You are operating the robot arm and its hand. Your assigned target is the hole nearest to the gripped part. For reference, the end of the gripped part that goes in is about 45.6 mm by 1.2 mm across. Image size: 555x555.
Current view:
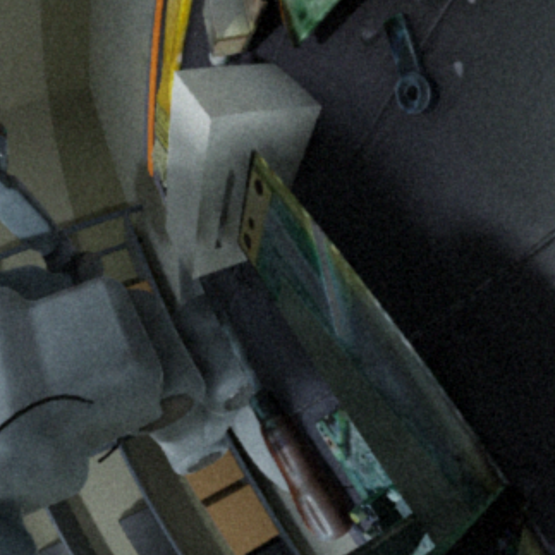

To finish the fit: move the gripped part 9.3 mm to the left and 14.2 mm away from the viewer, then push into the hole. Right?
No. Swing the gripped part's tail end 7° away from the viewer, pivoting on its leading end. Then make that move, and push it straight in.
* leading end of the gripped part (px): [244, 199]
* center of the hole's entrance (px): [224, 213]
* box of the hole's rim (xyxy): [215, 168, 236, 249]
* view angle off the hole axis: 54°
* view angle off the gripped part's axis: 48°
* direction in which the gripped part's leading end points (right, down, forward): [-0.52, -0.76, 0.40]
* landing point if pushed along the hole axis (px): [232, 182]
